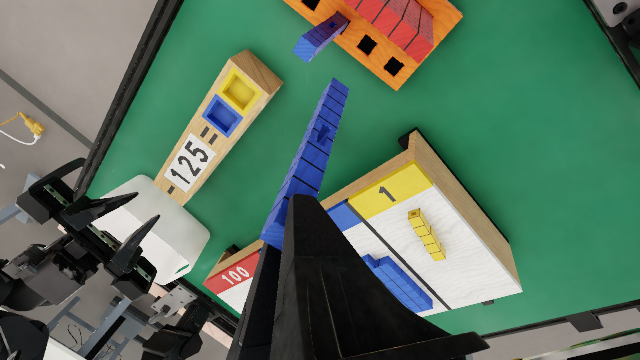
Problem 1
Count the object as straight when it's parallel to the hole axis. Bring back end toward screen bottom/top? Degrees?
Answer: Toward screen top, 4°
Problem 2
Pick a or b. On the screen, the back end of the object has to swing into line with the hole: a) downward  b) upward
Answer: b
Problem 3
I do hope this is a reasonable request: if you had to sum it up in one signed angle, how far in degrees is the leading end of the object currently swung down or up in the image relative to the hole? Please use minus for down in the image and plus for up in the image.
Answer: +4°
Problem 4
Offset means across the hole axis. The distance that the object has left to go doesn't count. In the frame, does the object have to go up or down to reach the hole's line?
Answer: It has to go up in the frame.
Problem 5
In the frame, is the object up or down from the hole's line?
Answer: It's down from the line in the frame.
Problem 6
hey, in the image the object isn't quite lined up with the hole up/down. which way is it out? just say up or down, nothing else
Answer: down
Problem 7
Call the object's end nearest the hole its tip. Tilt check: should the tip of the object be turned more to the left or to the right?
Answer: right
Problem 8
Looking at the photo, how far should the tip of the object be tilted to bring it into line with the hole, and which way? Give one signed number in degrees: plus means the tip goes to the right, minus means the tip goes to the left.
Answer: 4°
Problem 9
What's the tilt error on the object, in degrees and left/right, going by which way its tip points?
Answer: 4° left
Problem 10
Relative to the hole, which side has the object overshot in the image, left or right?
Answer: Left
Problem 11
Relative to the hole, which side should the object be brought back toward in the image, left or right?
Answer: Right
